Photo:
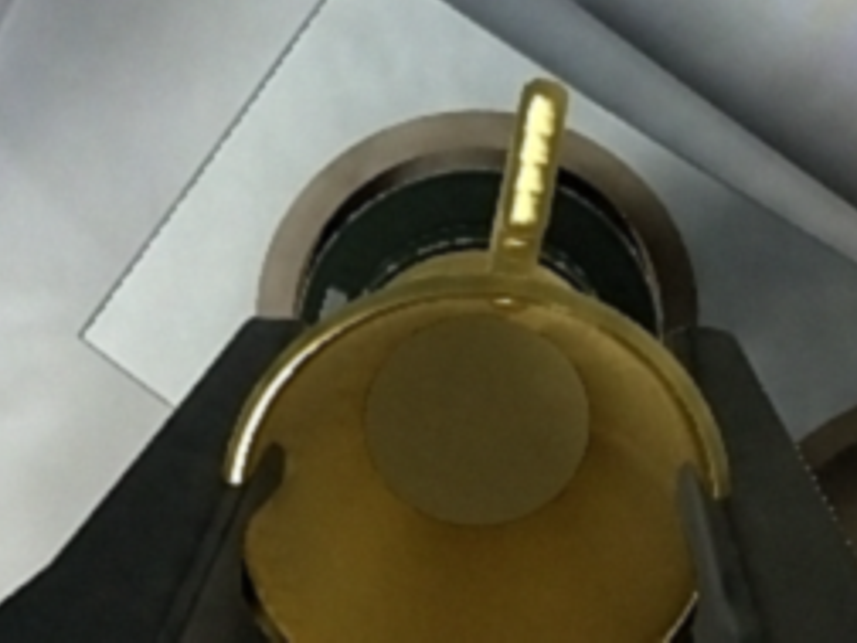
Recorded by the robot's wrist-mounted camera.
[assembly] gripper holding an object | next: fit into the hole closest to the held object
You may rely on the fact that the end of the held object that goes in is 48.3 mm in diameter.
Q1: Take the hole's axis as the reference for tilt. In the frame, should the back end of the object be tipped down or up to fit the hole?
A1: down
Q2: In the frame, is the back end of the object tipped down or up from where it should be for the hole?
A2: up
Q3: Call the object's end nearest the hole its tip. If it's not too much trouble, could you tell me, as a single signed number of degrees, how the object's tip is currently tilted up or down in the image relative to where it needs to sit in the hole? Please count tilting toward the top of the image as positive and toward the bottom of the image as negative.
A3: -6°
